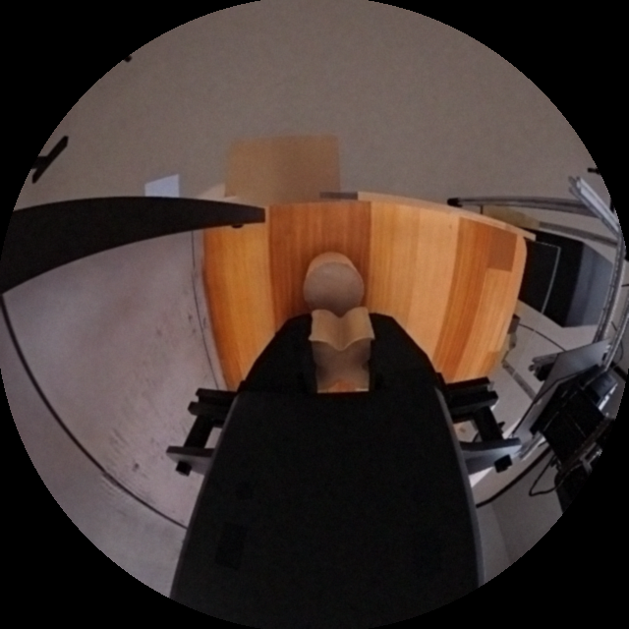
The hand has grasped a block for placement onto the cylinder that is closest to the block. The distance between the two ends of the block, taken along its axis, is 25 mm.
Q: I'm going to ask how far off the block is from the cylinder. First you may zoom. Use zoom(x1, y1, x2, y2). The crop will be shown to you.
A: zoom(240, 240, 440, 440)
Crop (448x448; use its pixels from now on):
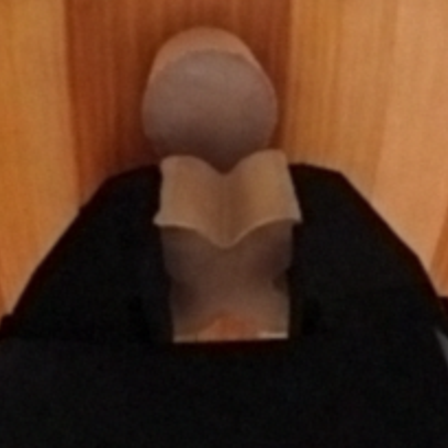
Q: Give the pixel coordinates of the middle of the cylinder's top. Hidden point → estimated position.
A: (210,114)
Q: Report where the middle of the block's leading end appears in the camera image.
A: (225,205)
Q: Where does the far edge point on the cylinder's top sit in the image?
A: (218,176)
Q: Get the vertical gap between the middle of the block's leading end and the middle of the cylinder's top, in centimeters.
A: 1.02 cm
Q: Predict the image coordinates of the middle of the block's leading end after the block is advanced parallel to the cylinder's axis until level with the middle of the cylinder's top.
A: (222,183)
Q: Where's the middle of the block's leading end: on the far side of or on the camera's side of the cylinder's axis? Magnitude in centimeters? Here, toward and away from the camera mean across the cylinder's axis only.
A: Far side, 1.65 cm
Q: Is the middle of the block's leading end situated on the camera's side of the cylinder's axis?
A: No
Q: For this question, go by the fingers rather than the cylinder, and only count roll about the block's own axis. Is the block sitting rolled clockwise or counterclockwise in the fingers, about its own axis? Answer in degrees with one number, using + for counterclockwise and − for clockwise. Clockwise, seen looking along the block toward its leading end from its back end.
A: 0
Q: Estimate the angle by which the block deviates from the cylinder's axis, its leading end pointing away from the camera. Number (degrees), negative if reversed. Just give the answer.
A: -1
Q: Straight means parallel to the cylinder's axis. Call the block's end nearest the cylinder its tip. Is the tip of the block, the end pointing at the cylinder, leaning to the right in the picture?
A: Yes
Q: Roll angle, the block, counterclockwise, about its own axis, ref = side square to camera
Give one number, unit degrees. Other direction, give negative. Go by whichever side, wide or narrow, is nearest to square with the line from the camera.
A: 2
